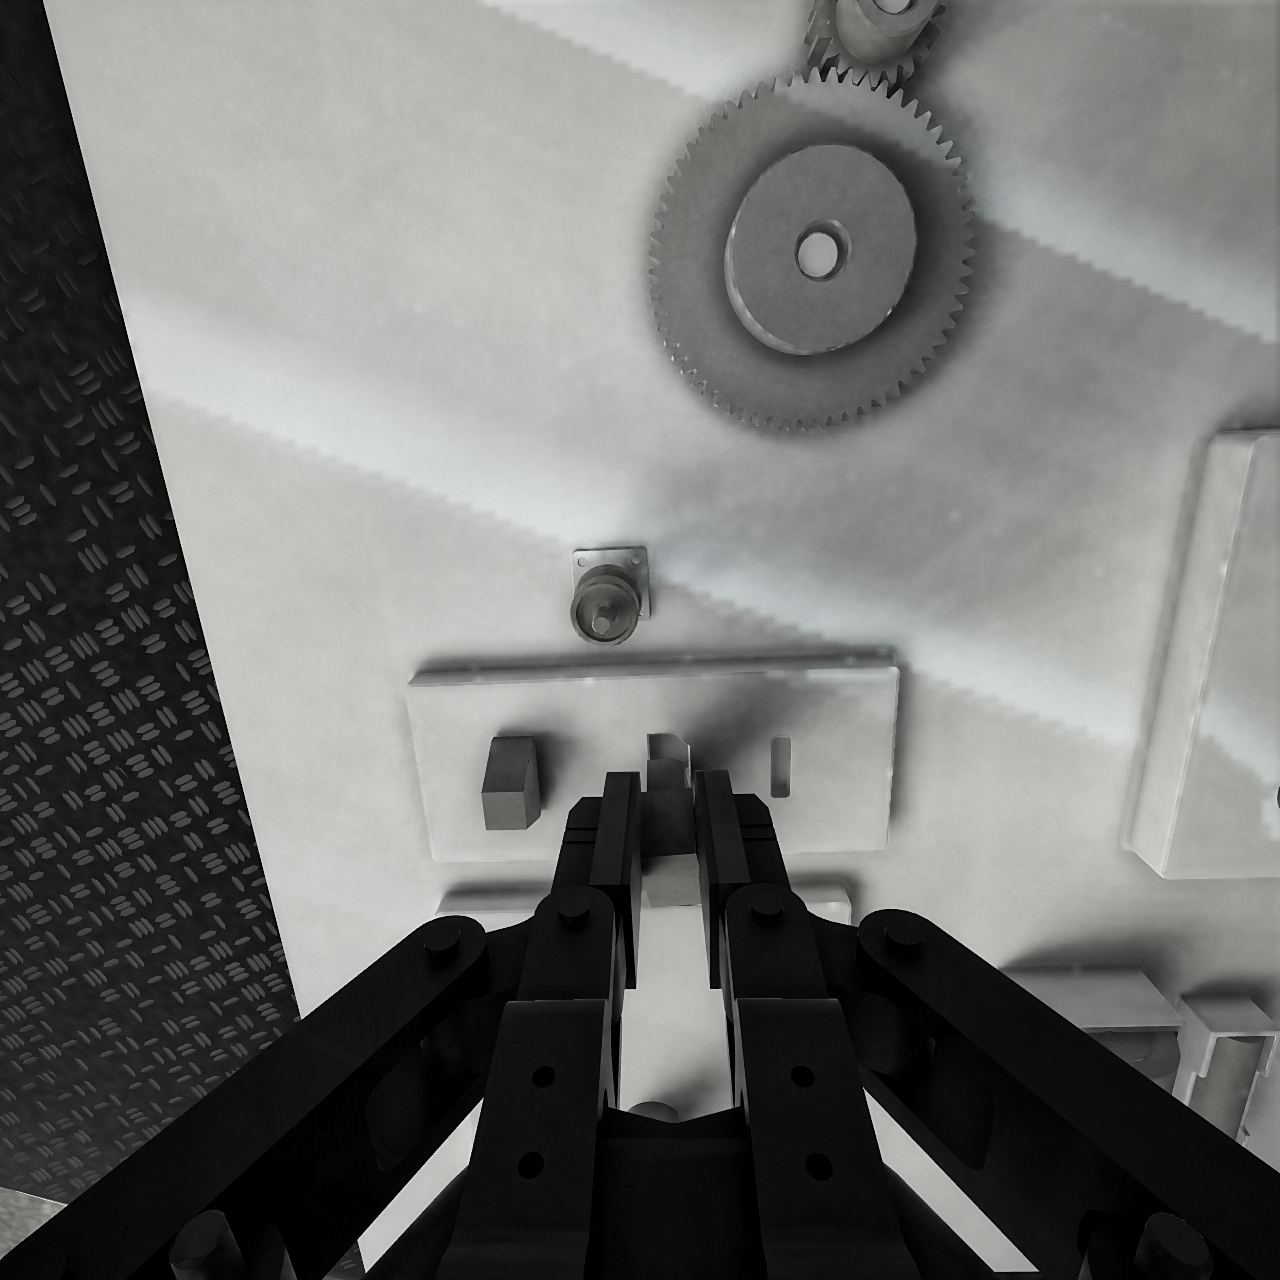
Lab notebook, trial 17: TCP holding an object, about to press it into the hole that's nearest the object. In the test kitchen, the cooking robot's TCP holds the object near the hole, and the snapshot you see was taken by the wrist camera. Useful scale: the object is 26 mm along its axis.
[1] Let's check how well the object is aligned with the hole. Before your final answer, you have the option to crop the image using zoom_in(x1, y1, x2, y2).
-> zoom_in(530, 700, 770, 940)
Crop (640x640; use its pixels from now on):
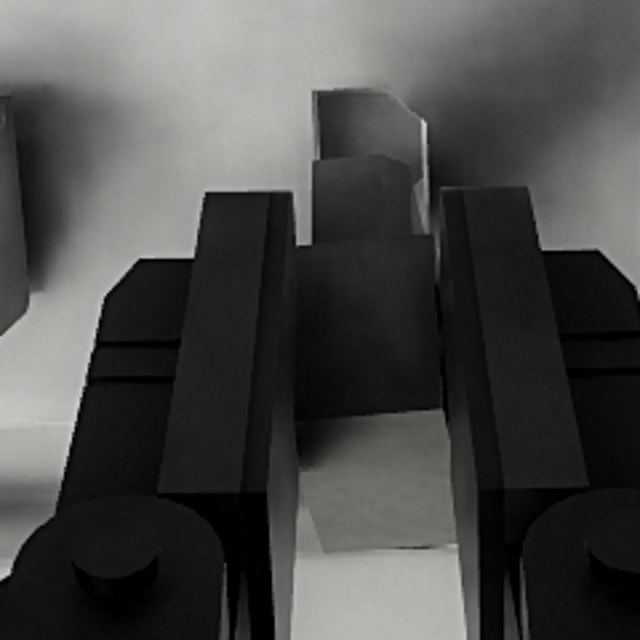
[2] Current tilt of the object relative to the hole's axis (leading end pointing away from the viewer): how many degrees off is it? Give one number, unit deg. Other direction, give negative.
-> -25
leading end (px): (372, 213)
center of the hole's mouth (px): (372, 181)
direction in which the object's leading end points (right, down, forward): [0.01, -0.68, 0.73]
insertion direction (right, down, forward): [0.02, -0.31, 0.95]
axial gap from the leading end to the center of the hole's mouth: 6.2 mm
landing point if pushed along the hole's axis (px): (371, 179)
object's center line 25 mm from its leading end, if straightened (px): (378, 378)
